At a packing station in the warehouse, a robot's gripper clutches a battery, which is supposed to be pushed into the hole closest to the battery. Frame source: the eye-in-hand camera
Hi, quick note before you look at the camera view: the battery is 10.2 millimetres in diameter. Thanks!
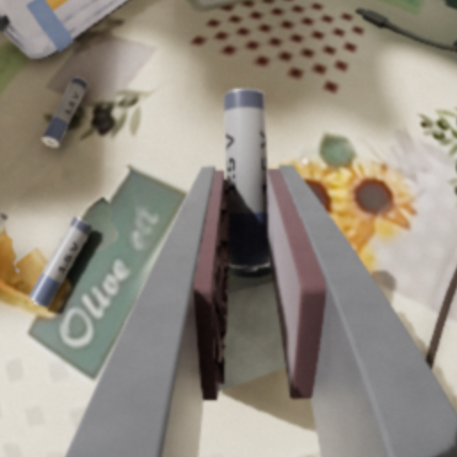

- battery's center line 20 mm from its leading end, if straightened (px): (248,189)

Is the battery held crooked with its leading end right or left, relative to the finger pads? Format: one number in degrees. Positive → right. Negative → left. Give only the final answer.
1
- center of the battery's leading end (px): (249,270)

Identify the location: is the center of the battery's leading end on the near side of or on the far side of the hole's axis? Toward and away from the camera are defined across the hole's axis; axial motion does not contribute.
near side
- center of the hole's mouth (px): (250,271)
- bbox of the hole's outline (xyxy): [228, 264, 272, 278]
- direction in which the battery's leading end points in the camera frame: [0.03, 1.00, 0.05]
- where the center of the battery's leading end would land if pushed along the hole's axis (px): (249,275)

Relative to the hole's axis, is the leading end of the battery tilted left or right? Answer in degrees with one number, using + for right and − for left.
1

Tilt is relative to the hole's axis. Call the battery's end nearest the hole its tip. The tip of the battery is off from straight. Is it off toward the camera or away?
toward
